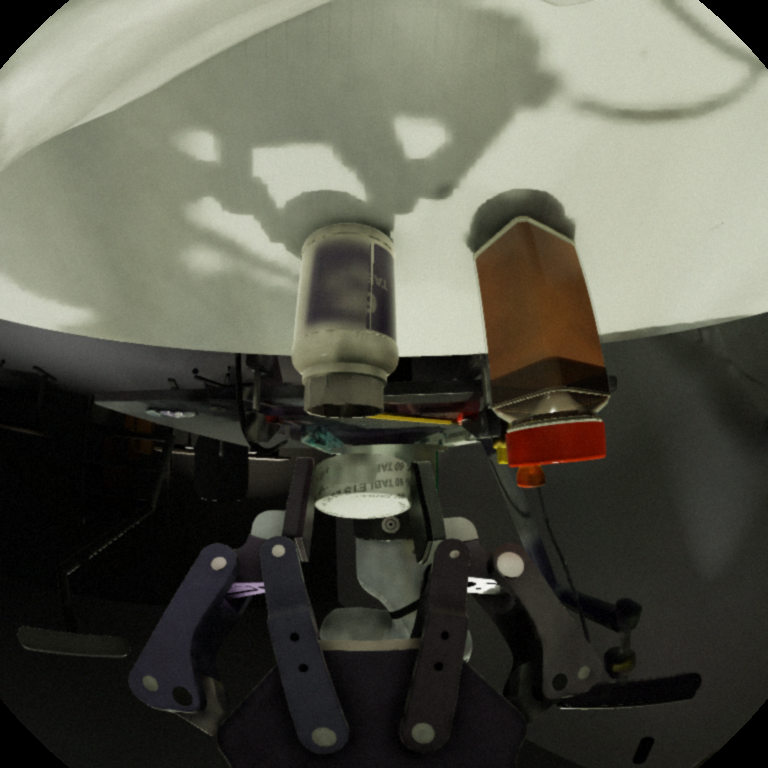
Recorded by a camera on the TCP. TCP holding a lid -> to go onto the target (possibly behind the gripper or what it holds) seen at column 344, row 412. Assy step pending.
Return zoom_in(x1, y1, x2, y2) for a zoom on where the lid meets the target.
zoom_in(300, 350, 480, 530)
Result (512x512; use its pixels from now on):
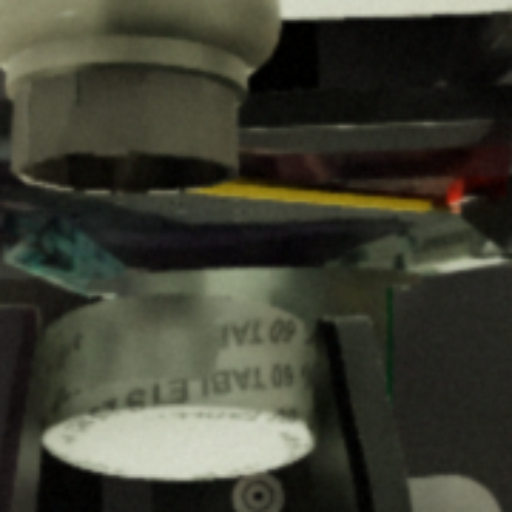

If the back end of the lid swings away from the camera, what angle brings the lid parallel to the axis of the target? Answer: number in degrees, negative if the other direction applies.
22

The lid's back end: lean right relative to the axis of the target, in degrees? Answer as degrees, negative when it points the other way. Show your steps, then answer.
Leading end at (178, 349)
10 mm back along its center line: (179, 415)
If it were straight, that would be at (179, 417)
The difference has a component of 0.9 px left
At about 7.04 px/mm, that's 0.9 / 7.04 = 0.1 mm
Its back end leans asin(0.1 / 10) = 1° that way, so its leading end points right
Final answer: -1

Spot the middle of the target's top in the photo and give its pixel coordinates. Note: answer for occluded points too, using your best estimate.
(125, 176)

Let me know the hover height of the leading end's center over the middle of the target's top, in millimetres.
25.3

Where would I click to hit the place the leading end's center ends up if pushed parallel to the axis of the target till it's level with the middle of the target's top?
(178, 177)
